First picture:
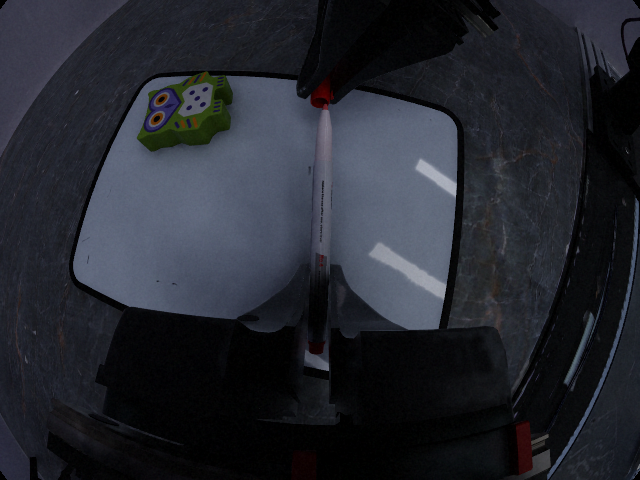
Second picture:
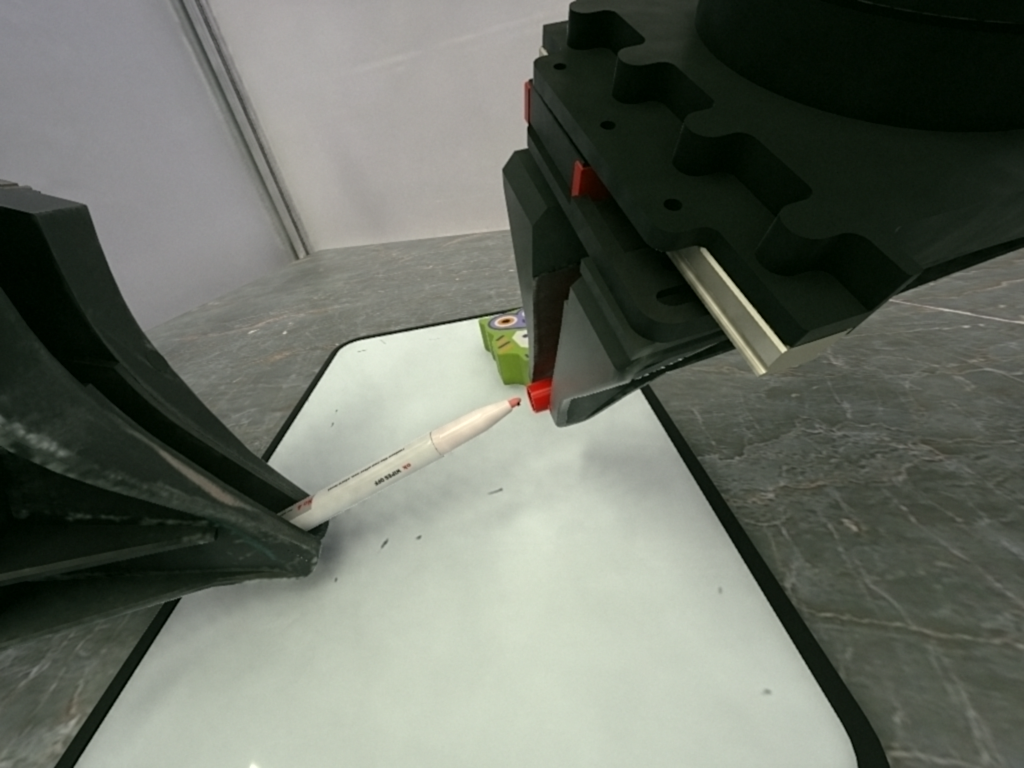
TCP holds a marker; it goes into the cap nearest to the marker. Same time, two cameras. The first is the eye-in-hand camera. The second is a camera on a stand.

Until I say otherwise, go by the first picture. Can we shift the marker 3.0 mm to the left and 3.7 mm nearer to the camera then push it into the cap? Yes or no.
No. That move goes the wrong way. Swing the marker's rear end 14° nearer to the camera, pivoting on its leading end. Shift the marker 3.0 mm to the left and 3.7 mm further from the camera. Then guide it straight in.
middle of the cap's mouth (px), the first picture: [319, 102]
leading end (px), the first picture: [325, 104]
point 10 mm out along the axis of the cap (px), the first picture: [319, 116]
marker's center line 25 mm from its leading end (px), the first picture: [323, 148]
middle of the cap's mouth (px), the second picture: [530, 399]
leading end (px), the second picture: [521, 399]
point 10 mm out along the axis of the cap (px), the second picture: [503, 407]
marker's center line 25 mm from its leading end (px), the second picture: [457, 433]
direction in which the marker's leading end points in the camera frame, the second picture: [0.88, -0.48, -0.03]
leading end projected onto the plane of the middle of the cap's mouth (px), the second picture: [531, 396]
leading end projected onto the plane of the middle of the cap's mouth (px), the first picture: [325, 98]
